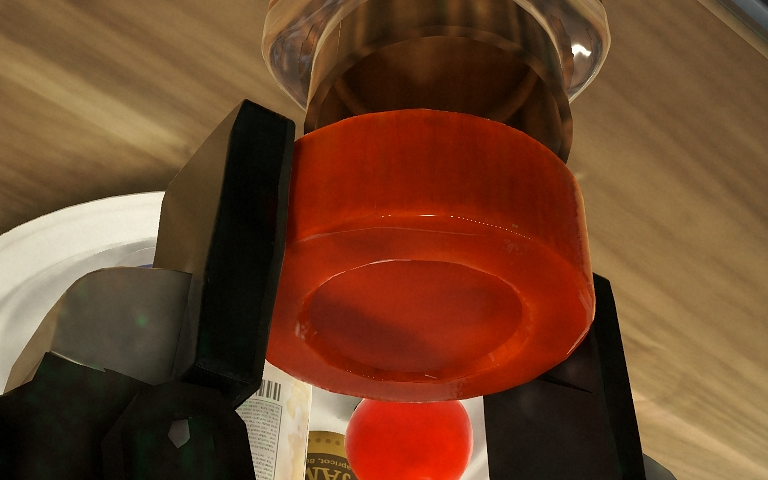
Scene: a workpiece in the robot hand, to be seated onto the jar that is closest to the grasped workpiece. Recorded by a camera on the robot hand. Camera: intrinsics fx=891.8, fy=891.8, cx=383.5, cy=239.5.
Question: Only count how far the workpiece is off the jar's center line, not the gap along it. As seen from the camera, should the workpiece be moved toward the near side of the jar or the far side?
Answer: near
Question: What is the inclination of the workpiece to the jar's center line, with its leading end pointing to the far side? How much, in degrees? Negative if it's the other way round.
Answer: -9
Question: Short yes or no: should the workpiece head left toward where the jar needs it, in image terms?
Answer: No
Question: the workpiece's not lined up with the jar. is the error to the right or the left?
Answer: to the left
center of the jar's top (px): [437, 143]
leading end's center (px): [414, 226]
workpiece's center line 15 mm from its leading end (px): [414, 324]
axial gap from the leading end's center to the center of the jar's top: 12.1 mm
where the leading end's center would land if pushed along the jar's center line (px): [414, 167]
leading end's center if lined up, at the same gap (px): [439, 202]
